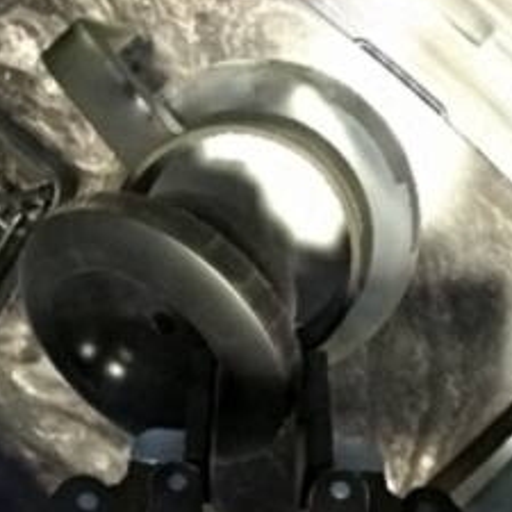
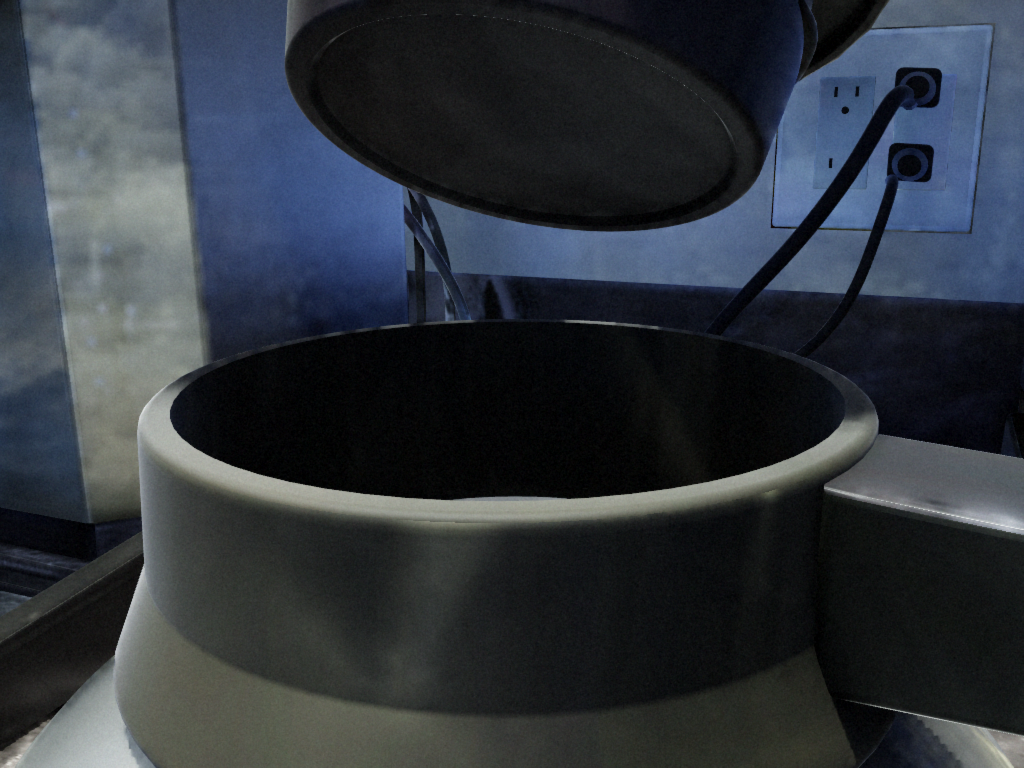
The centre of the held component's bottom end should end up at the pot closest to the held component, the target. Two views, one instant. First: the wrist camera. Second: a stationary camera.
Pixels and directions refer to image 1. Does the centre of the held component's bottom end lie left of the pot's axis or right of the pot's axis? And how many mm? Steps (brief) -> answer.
Leading end at (205, 276), pot at (229, 256)
Gap along the axis ≈ 33.7 mm
Pushed straight in, it lands at (224, 255)
Its miss has a component of 5.0 px left
Scale that way ≈ 2.61 px/mm
Offset = 5.0 / 2.61 = 1.9 mm
Answer: Left, 1.9 mm
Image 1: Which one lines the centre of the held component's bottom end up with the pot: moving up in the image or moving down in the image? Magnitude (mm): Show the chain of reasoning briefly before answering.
Leading end at (205, 276), pot at (229, 256)
Gap along the axis ≈ 33.7 mm
Pushed straight in, it lands at (224, 255)
Its miss has a component of 1.0 px up in the image
Scale that way ≈ 2.58 px/mm
Offset = 1.0 / 2.58 = 0.4 mm
Answer: Down, 0.4 mm
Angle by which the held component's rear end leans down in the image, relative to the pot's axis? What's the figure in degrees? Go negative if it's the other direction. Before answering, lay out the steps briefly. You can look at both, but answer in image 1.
Leading end at (205, 276)
30 mm back along its center line: (156, 332)
If it were straight, that would be at (183, 303)
The difference has a component of 35.1 px down in the image
At about 3.32 px/mm, that's 35.1 / 3.32 = 10.6 mm
Its rear end leans asin(10.6 / 30) = 21° that way, so its leading end points up in the image
Answer: 21
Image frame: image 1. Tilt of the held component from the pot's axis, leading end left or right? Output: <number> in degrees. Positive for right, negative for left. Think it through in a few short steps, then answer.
Leading end at (205, 276)
30 mm back along its center line: (156, 332)
If it were straight, that would be at (183, 303)
The difference has a component of 31.9 px left
At about 3.38 px/mm, that's 31.9 / 3.38 = 9.4 mm
Its rear end leans asin(9.4 / 30) = 18° that way, so its leading end points right
Answer: 18
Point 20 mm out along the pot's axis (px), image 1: (219, 268)
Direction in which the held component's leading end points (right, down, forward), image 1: [0.45, -0.55, 0.71]
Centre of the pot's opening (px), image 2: (508, 383)
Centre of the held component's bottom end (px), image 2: (520, 140)
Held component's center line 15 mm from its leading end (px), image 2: (541, 41)
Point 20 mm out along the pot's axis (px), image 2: (506, 243)
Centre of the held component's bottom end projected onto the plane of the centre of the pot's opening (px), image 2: (521, 383)
